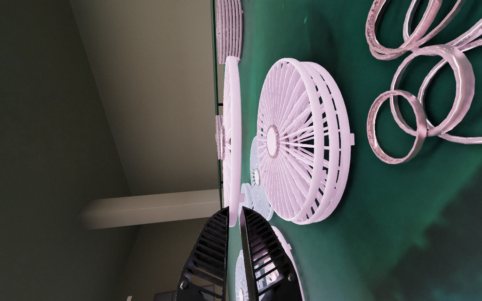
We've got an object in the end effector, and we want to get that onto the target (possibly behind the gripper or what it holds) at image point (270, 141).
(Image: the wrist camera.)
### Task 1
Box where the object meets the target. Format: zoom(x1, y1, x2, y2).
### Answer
zoom(150, 0, 400, 250)
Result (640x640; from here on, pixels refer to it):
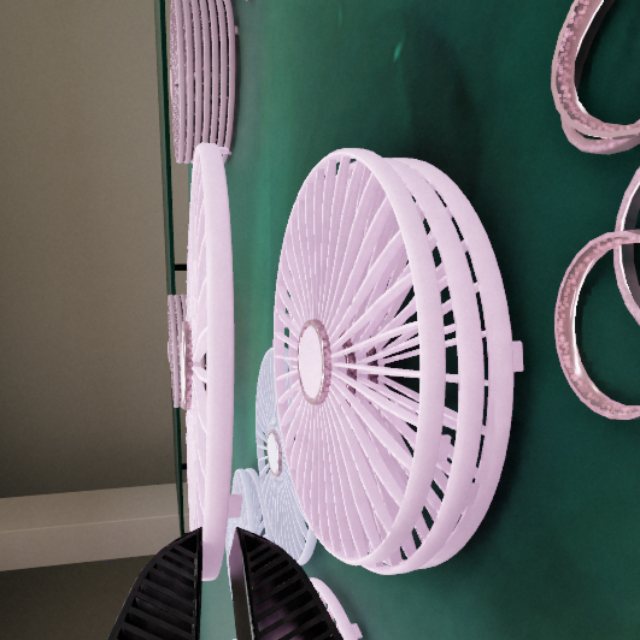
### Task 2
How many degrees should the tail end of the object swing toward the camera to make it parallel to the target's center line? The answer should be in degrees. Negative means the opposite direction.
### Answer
1
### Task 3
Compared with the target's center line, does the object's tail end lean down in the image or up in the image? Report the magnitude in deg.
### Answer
up, 3°
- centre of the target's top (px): [308, 362]
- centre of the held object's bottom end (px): [216, 365]
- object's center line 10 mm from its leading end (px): [188, 365]
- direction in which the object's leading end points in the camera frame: [0.99, 0.00, 0.13]
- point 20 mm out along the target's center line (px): [255, 365]
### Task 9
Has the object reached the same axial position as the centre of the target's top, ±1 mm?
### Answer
no
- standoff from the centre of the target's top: 34 mm
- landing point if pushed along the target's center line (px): [308, 361]
